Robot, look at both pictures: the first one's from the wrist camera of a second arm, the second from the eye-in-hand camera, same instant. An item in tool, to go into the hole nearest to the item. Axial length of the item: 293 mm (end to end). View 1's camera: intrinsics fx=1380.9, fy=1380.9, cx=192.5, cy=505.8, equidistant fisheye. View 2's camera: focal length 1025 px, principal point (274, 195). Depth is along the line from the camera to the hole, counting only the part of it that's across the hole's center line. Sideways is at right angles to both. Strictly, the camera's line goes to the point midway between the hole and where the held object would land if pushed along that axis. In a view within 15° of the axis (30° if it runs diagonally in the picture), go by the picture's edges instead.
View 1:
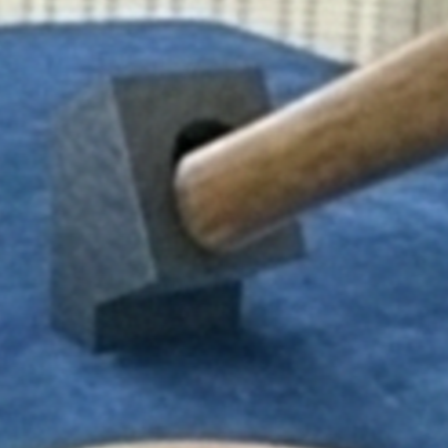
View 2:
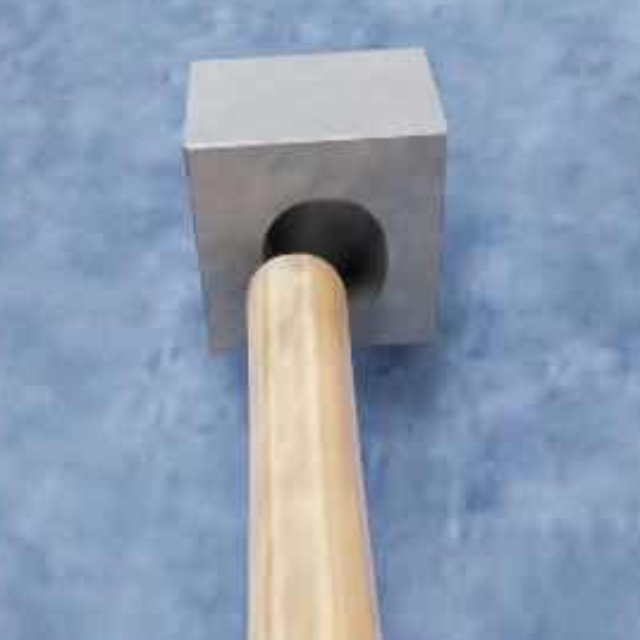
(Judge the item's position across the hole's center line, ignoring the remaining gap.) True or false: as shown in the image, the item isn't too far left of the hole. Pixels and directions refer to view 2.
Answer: False
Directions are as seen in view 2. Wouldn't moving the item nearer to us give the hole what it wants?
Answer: Yes
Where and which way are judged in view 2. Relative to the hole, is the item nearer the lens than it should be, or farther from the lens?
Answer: Farther
